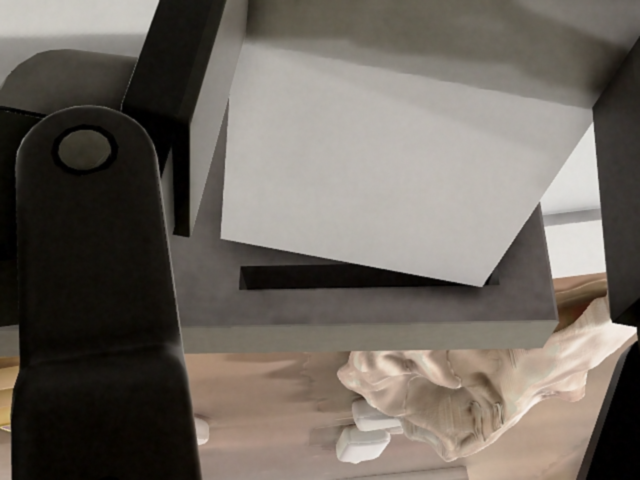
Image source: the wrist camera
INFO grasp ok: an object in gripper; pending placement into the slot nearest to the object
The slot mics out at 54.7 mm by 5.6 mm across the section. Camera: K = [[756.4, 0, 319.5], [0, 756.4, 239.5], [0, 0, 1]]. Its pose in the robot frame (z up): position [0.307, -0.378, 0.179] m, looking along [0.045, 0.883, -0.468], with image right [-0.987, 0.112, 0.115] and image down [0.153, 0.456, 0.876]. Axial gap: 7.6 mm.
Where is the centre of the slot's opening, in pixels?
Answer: [368, 275]
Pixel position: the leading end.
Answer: [353, 253]
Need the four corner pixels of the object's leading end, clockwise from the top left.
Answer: [225, 219], [481, 267], [481, 287], [220, 238]
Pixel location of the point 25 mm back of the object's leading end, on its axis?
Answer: [379, 180]
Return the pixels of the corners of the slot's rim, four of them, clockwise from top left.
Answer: [240, 266], [496, 261], [499, 285], [238, 289]
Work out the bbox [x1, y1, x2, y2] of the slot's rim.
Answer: [238, 261, 499, 289]
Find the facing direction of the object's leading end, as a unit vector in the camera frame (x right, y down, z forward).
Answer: [-0.14, 0.53, 0.84]
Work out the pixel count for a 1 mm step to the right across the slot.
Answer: 4.7
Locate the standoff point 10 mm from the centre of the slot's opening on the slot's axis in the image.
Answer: [368, 254]
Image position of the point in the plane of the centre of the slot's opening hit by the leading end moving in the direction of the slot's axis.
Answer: [353, 269]
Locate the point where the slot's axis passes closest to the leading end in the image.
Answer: [368, 259]
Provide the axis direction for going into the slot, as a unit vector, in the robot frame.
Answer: [0.07, 1.00, 0.00]
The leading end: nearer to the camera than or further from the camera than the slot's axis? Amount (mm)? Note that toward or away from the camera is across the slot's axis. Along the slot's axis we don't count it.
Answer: 1 mm further
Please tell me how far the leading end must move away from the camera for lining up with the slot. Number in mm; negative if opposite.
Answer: -1
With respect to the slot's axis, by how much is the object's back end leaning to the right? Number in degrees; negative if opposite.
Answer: 10
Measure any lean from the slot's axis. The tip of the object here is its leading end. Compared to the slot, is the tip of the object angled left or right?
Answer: Left.
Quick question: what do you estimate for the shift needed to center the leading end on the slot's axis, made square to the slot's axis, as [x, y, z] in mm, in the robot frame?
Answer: [-2.8, 0.2, 1.8]
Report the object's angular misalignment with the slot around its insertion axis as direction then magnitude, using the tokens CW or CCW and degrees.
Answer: CW 8
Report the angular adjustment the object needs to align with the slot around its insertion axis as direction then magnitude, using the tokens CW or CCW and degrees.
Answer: CCW 8
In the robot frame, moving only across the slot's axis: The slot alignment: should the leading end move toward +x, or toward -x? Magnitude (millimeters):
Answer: 3 mm -x
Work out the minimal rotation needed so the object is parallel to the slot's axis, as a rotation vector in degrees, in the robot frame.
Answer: [-3, 0, 11]
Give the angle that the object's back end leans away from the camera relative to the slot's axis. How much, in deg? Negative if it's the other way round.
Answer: 5
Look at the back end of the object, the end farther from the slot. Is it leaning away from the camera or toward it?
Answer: Away
